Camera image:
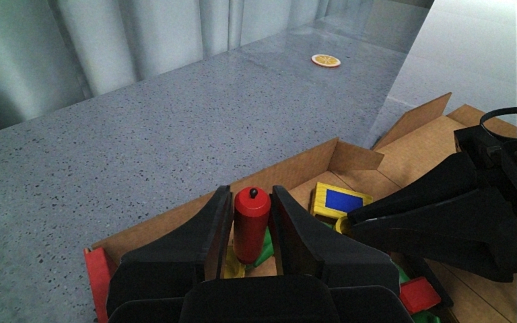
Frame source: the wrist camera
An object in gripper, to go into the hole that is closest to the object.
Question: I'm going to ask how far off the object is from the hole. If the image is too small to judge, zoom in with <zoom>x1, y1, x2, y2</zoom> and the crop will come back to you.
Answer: <zoom>200, 200, 320, 320</zoom>
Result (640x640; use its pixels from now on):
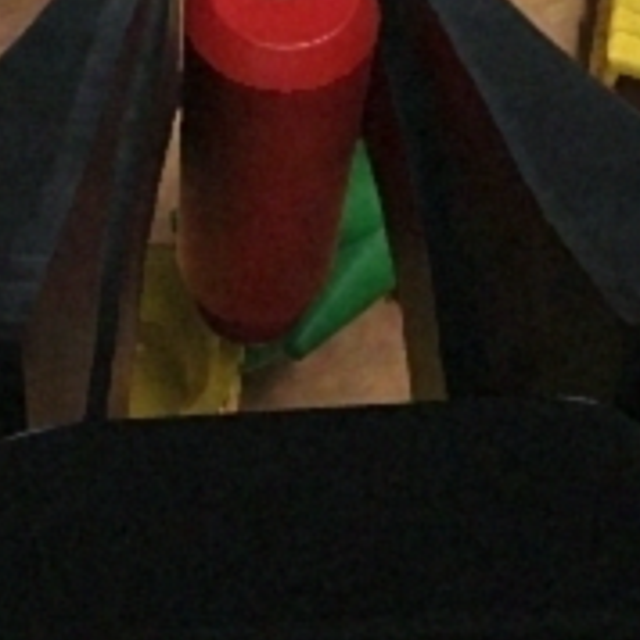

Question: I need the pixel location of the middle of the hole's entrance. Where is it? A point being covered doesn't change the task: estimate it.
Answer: (132, 343)

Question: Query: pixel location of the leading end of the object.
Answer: (250, 296)

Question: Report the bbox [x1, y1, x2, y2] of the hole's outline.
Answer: [43, 262, 218, 433]

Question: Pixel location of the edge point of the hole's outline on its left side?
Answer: (44, 341)

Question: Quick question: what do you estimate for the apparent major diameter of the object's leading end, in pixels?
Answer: 113 px

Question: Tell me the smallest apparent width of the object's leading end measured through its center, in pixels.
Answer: 108 px

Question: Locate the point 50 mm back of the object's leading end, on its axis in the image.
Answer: (281, 8)

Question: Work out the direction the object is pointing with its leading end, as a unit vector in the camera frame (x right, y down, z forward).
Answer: [-0.08, 0.73, 0.68]

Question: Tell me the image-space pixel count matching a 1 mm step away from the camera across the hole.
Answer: 9.2

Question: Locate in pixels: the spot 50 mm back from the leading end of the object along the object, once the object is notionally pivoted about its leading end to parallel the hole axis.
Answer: (284, 11)

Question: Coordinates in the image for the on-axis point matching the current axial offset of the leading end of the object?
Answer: (131, 322)

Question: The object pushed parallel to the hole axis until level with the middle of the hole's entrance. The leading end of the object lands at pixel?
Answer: (248, 317)

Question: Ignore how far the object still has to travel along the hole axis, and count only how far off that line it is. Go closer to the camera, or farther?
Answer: Closer.

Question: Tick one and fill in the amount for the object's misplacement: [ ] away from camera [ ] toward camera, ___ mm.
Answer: Away from camera, 3.2 mm
